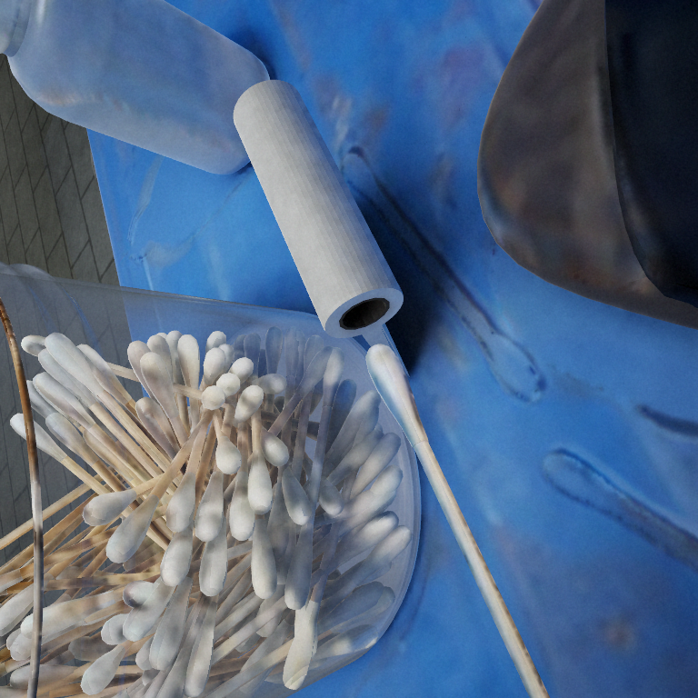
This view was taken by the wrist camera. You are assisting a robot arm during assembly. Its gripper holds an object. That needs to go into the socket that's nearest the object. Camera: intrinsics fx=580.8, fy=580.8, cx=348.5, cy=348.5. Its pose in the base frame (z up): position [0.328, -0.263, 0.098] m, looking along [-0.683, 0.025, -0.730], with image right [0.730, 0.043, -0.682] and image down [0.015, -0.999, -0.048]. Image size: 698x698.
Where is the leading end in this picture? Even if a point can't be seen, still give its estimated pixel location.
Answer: (374, 346)
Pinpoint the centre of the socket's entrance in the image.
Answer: (364, 314)
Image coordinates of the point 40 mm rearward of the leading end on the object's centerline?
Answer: (515, 647)
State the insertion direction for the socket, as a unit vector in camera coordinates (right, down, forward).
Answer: [-0.37, -0.83, 0.40]
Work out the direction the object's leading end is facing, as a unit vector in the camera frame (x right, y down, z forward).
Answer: [-0.37, -0.83, 0.41]
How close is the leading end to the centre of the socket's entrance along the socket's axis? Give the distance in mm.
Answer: 7.5 mm
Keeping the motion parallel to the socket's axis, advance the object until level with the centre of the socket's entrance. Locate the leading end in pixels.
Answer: (354, 303)
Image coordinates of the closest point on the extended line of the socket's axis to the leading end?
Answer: (384, 355)
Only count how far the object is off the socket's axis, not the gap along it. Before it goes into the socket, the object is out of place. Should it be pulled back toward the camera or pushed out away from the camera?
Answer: Pushed out
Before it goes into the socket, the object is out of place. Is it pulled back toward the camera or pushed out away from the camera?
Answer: Pulled back
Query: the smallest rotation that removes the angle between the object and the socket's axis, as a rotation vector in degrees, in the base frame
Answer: [0, 0, 0]
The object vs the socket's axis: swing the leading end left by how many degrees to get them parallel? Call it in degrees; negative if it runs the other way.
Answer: 0.1
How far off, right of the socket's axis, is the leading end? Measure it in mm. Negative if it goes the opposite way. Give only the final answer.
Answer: -0.7
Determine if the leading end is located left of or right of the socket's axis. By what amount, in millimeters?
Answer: left, 0.7 mm
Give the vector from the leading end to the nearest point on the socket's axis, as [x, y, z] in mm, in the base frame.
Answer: [-1.7, -1.1, -4.2]
